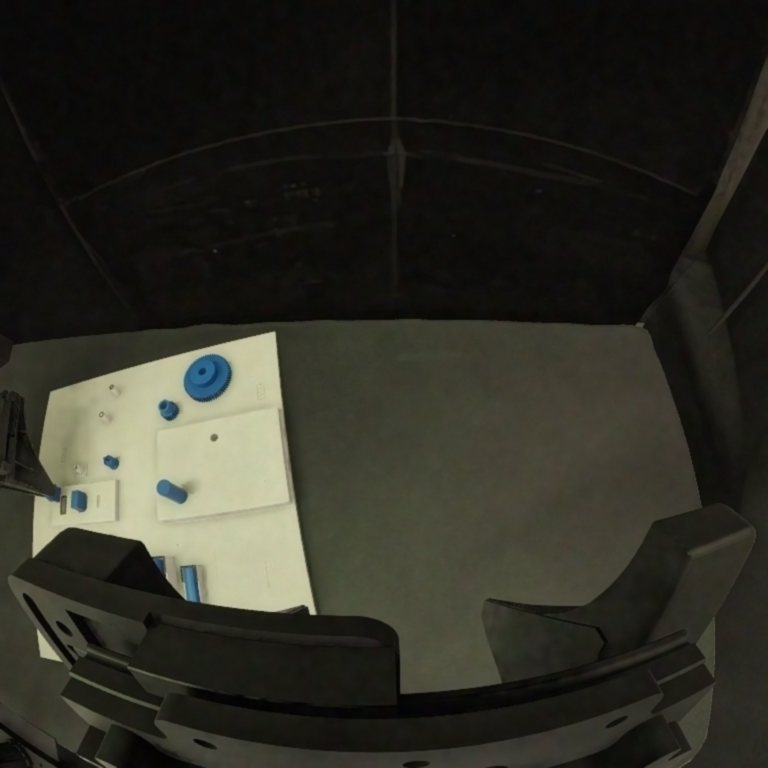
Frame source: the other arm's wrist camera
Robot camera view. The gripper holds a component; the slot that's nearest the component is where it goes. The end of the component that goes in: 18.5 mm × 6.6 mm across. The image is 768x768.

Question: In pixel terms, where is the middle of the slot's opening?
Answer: (63, 505)

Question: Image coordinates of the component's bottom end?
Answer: (59, 495)

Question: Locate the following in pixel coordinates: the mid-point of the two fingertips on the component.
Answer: (52, 492)

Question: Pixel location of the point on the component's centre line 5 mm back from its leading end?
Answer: (56, 494)

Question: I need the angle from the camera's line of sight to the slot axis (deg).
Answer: 48 degrees

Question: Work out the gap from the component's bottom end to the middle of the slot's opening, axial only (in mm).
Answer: 9.5 mm

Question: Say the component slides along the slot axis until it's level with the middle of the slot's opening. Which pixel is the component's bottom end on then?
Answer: (64, 497)

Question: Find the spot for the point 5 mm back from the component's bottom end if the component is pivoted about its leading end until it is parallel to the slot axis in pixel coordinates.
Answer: (56, 494)

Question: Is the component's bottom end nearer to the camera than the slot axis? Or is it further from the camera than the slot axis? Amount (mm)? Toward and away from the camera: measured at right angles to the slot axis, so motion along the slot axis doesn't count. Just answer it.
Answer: Further, 2.6 mm

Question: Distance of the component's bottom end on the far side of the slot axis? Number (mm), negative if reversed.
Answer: 2.6

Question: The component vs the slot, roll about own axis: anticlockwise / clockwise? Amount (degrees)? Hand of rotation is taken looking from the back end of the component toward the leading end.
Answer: Clockwise, 2 degrees

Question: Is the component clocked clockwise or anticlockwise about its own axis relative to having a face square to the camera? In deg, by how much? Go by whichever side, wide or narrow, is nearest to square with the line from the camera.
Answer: Anticlockwise, 16 degrees
